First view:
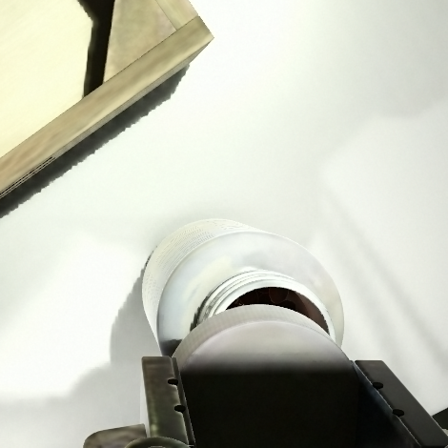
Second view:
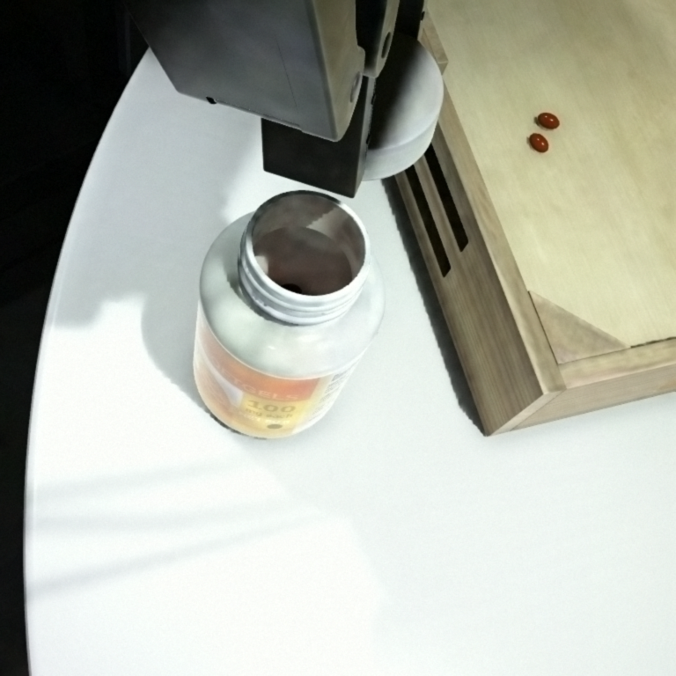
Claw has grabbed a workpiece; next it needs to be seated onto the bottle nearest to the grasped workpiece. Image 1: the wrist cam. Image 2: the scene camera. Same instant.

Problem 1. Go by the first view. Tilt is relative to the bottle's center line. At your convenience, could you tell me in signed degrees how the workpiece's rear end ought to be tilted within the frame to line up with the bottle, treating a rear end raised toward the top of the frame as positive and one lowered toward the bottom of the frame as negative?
+5.5°

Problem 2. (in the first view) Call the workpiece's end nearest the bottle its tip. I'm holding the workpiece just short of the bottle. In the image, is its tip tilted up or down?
Up

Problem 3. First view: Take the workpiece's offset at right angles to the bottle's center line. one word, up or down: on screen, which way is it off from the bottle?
down

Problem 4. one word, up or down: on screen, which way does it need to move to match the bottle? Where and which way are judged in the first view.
up

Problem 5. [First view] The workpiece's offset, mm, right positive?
-13.0 mm

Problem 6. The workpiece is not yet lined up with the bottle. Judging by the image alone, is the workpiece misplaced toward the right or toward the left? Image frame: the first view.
Toward the left

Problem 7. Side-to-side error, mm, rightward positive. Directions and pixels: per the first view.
-13.0 mm
